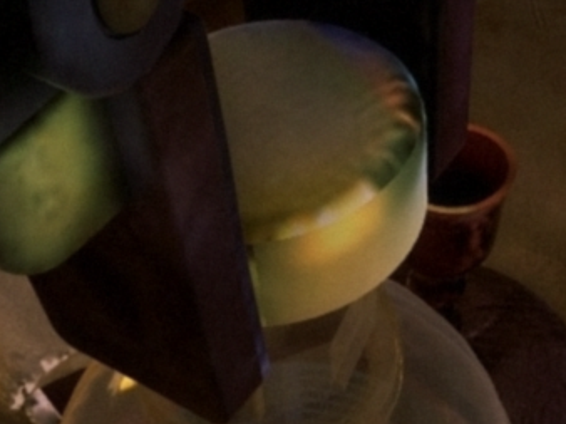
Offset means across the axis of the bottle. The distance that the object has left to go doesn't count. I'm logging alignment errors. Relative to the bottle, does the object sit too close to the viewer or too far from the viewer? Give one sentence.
It sits too far from the viewer.
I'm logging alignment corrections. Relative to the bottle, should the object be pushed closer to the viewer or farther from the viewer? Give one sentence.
It should be pushed closer to the viewer.
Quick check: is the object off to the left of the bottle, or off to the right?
It's off to the right.
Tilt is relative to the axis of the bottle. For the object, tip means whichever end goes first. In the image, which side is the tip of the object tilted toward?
Right
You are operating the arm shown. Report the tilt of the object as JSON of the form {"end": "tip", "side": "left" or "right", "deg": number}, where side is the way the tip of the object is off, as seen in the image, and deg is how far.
{"end": "tip", "side": "right", "deg": 3.1}
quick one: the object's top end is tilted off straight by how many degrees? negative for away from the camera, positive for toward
-2.6°
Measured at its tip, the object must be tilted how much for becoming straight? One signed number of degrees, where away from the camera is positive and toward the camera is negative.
+2.6°
